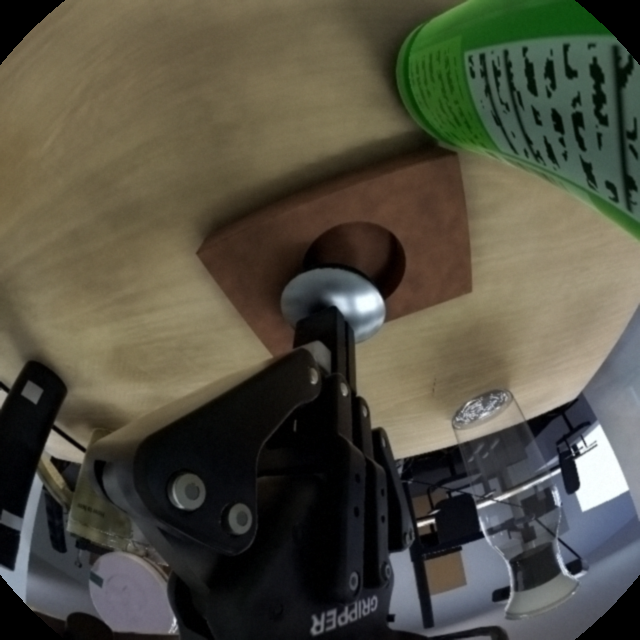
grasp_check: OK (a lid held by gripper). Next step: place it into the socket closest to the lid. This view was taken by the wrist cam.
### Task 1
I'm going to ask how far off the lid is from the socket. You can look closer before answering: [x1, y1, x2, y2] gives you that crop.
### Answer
[200, 200, 420, 420]
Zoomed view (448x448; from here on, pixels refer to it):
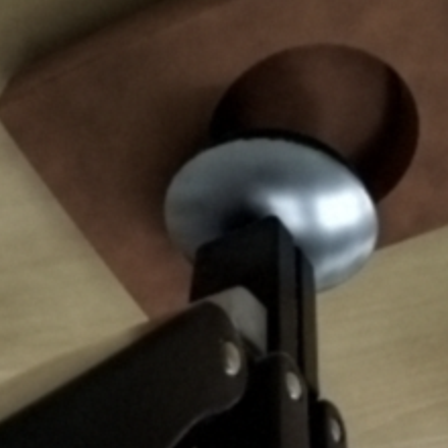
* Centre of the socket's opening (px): (316, 143)
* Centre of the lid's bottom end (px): (273, 205)
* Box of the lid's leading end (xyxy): [181, 126, 367, 268]
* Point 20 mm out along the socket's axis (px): (332, 192)
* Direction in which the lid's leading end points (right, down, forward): [0.15, -0.71, 0.69]
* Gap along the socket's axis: 6.0 mm
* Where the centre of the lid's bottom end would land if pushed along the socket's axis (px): (270, 190)
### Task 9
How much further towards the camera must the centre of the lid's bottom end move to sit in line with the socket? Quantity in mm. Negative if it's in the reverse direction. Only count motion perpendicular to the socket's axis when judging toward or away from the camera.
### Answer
10.3
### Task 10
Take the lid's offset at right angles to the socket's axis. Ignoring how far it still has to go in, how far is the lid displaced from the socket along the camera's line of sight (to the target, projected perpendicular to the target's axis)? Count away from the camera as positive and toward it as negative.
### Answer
+10.3 mm
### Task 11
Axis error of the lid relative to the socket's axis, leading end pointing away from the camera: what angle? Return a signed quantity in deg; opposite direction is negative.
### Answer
-1
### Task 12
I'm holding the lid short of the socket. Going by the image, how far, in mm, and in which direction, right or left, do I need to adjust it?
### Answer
13.7 mm, right
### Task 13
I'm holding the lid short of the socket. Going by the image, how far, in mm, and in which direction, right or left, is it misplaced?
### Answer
13.7 mm, left
